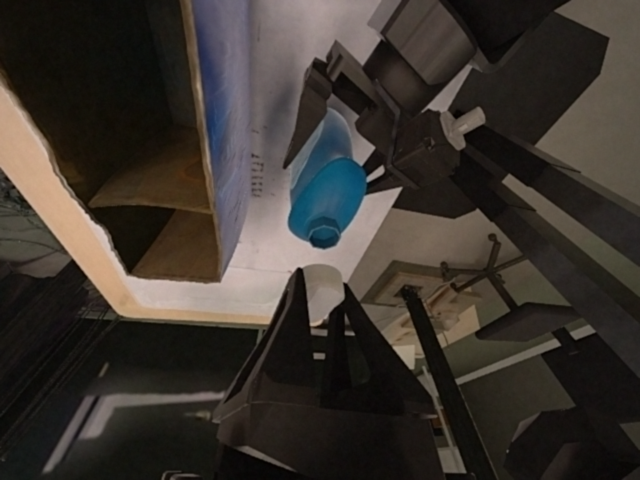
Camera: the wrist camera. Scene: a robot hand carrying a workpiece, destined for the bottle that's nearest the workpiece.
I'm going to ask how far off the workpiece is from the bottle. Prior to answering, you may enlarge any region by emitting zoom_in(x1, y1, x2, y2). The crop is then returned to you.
zoom_in(220, 180, 380, 340)
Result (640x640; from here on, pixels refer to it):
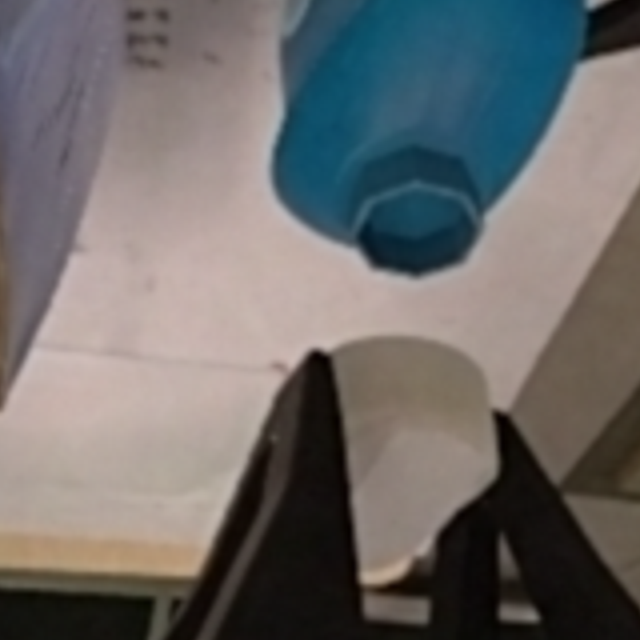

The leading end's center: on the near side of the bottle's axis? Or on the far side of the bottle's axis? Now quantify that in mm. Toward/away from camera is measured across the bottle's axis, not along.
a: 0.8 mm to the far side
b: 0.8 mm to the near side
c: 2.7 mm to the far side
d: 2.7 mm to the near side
c

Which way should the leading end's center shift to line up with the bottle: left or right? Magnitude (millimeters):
6.3 mm right

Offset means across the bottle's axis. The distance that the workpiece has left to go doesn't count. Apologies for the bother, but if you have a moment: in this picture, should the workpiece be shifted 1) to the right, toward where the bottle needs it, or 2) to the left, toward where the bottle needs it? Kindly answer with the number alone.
1

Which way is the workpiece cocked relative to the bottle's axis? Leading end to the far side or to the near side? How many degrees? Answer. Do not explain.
1 degree to the far side

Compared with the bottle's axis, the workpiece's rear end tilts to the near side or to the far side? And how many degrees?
1 degree to the near side
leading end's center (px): (394, 394)
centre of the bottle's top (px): (417, 233)
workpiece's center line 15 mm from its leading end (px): (394, 474)
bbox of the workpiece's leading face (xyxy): [299, 334, 488, 447]
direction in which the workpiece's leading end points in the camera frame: [0.00, -0.69, 0.72]
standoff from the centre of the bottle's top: 35.1 mm
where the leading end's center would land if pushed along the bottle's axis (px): (385, 245)
